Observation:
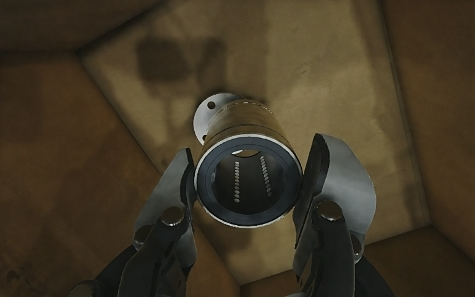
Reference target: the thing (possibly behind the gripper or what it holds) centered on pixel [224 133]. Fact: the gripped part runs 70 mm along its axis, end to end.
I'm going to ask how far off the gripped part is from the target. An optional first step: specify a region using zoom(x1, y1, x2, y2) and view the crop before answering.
zoom(150, 40, 300, 190)
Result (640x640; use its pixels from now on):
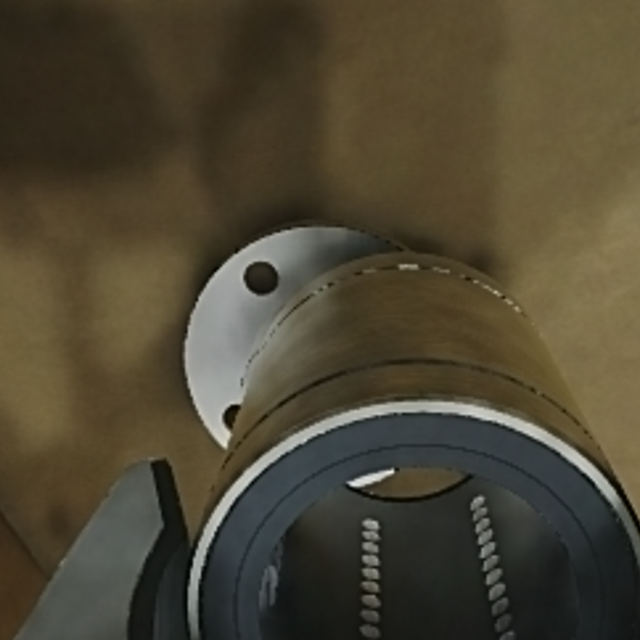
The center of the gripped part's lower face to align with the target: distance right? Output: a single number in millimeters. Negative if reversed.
-14.6
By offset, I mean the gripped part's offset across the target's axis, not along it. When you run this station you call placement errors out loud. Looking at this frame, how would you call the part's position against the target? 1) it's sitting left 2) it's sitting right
2
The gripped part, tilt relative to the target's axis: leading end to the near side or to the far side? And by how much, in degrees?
far side, 1°
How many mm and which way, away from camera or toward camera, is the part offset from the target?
3.9 mm toward the camera.
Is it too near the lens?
Yes
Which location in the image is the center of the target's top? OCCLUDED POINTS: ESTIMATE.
[318, 399]
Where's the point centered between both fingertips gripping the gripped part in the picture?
[422, 484]
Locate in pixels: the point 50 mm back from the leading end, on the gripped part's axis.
[412, 535]
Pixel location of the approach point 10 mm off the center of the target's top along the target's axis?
[315, 419]
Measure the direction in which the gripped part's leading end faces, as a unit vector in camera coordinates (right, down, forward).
[0.00, -0.39, 0.92]
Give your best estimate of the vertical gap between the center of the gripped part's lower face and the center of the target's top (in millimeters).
10.2 mm
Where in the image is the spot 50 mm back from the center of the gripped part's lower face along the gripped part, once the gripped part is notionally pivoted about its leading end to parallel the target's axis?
[413, 539]
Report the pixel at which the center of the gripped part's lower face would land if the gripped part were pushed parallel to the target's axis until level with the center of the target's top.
[400, 381]
